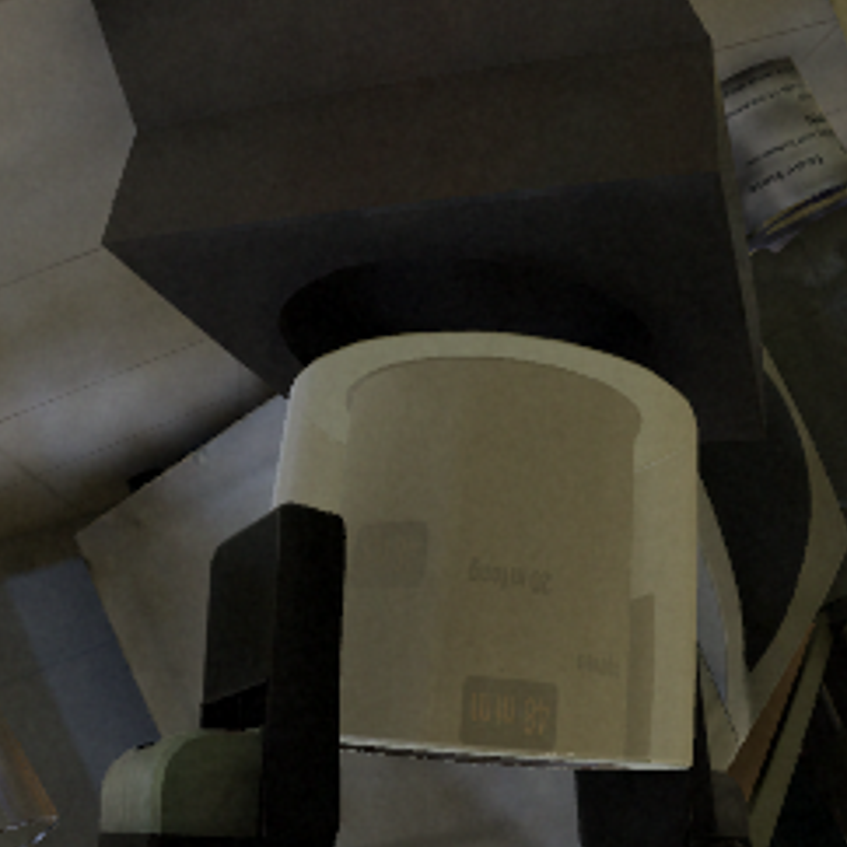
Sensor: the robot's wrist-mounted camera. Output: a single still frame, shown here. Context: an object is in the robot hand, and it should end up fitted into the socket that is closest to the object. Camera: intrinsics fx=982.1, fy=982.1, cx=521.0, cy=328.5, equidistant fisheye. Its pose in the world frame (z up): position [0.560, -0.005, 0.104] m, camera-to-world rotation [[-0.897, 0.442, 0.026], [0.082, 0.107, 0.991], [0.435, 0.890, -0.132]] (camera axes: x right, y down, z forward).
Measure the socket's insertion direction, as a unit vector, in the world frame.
[-0.45, 0.35, -0.82]
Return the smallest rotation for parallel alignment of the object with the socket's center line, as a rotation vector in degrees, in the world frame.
[0, 0, 0]
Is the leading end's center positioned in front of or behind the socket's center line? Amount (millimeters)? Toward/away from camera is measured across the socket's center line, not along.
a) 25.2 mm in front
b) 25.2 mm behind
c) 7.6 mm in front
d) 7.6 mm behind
c
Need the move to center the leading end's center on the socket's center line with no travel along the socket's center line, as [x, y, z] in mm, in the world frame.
[6.1, 6.4, -0.6]
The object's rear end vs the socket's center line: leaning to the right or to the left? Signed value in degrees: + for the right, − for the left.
0
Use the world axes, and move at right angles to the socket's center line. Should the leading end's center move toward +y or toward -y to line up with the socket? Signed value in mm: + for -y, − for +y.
-6.4
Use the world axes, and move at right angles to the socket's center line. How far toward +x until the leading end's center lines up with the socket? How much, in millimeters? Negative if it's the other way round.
+6.1
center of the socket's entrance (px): (468, 353)
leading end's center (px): (493, 419)
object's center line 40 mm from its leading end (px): (471, 699)
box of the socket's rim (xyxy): [280, 257, 660, 422]
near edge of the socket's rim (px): (474, 257)
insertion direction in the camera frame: [0.07, -0.89, 0.44]
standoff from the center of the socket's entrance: 13.4 mm
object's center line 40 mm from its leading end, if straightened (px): (470, 699)
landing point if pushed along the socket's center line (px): (500, 335)
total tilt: 1°
